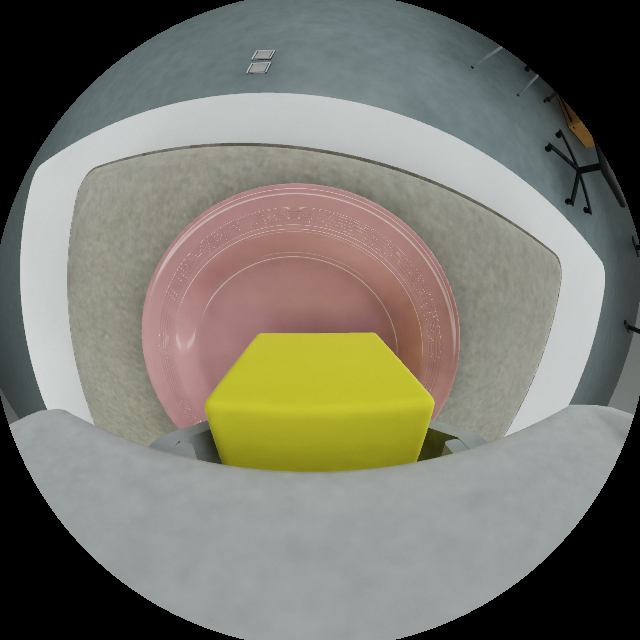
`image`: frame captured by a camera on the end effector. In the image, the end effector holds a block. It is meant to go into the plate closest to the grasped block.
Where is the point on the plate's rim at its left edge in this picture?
[145, 351]
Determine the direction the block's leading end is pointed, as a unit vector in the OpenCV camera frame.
[-0.03, -0.22, 0.97]
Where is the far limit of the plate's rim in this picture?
[284, 482]
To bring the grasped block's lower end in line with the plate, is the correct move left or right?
Left
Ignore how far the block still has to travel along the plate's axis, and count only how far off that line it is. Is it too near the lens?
No
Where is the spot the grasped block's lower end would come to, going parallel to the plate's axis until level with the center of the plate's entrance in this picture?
[317, 383]
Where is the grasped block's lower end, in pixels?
[317, 386]
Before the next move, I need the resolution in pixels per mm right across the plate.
1.9
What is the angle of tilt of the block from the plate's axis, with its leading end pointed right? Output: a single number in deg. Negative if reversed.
-1
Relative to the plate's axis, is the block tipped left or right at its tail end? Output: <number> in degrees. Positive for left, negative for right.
-1
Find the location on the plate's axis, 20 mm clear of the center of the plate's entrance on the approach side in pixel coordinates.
[286, 397]
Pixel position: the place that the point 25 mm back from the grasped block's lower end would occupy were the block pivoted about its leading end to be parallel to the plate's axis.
[317, 415]
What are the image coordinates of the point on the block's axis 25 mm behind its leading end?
[318, 414]
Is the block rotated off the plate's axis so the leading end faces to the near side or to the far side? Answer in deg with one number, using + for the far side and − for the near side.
1
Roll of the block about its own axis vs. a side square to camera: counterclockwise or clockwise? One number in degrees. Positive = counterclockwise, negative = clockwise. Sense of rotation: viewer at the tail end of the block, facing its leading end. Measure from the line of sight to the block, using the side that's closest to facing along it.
-1
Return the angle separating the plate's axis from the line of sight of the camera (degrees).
29
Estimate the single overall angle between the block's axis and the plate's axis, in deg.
1
